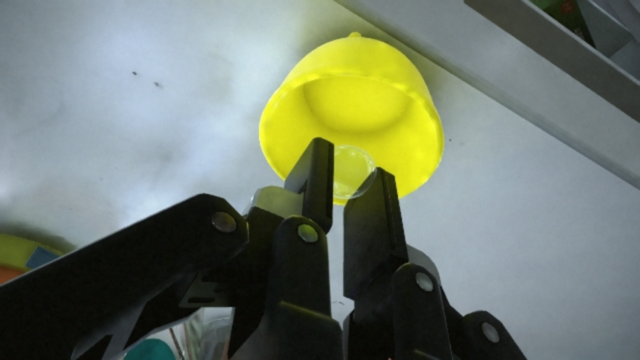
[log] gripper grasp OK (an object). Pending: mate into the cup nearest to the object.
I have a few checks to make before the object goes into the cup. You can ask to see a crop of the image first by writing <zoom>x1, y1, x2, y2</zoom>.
<zoom>150, 0, 480, 330</zoom>
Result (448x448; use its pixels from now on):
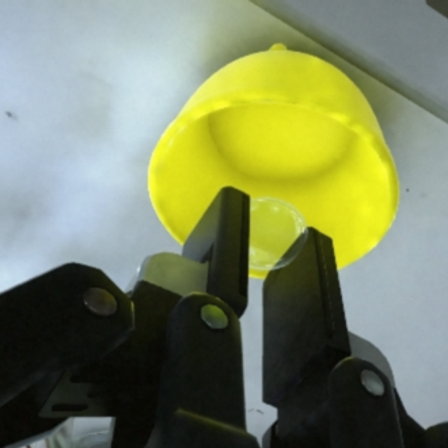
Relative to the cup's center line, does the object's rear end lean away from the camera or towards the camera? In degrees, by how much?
towards, 10 deg
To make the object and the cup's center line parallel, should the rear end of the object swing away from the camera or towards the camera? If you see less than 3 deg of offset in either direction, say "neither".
away
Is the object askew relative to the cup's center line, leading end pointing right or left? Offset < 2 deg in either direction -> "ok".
left
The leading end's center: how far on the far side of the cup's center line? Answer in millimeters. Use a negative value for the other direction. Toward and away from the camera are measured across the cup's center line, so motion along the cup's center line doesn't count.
3.5
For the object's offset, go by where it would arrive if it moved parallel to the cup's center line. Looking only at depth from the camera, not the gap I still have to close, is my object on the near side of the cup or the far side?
It's on the far side.
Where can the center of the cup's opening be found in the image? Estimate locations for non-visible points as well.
[269, 202]
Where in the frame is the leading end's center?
[264, 227]
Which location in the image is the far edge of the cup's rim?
[258, 275]
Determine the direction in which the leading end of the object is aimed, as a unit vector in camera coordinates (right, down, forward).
[0.04, -0.62, 0.79]
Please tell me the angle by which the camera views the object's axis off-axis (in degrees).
36 deg
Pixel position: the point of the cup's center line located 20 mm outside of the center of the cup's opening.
[260, 267]
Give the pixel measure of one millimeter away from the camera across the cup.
3.1
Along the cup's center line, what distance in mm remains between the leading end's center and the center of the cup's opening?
4.8 mm
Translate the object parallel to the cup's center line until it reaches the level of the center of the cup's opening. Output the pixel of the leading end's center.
[266, 213]
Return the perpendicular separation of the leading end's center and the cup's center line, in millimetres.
3.5 mm
